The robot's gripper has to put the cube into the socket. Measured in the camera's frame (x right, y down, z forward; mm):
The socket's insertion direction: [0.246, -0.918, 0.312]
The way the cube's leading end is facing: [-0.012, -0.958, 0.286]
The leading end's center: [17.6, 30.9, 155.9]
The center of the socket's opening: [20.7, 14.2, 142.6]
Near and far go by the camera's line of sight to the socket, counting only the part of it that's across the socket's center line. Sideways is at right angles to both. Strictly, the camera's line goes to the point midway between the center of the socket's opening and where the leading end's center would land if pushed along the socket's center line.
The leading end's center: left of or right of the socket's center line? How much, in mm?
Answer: Left, 1.5 mm

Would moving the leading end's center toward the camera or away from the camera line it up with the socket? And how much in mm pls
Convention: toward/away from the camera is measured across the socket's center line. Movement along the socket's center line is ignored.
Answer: Toward, 17.8 mm

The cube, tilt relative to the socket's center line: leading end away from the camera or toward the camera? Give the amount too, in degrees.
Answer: Toward, 3°

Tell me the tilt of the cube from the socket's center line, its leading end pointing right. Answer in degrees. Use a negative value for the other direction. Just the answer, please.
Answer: -15
